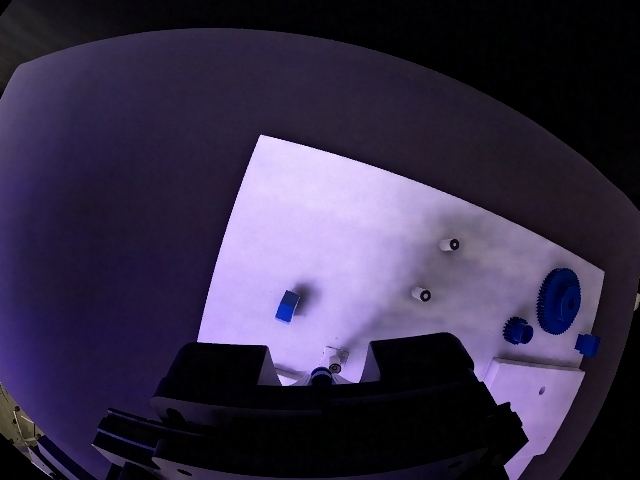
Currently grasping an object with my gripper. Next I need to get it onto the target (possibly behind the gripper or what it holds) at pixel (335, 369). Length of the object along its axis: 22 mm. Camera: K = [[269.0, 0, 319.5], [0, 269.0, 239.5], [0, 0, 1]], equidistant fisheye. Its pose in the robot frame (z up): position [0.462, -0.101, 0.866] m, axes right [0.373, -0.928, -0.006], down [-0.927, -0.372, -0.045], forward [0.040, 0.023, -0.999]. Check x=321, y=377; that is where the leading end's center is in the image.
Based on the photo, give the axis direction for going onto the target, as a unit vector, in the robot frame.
[0.00, 0.00, -1.00]
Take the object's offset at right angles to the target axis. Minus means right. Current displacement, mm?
8.8 mm
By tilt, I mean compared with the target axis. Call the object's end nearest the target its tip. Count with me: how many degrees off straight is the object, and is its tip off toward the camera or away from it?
8 degrees, away from the camera.
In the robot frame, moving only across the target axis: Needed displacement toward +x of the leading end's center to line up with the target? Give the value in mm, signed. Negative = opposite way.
5.4
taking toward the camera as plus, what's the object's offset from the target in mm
-1.8 mm
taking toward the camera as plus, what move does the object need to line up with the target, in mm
+1.8 mm
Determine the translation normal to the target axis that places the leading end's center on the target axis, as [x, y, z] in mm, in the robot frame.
[5.4, -7.2, 0.0]
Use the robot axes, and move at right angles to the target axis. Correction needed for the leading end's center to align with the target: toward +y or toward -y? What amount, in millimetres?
-y, 7.2 mm
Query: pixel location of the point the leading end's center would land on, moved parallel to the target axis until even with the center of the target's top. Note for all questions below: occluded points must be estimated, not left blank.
x=321, y=372
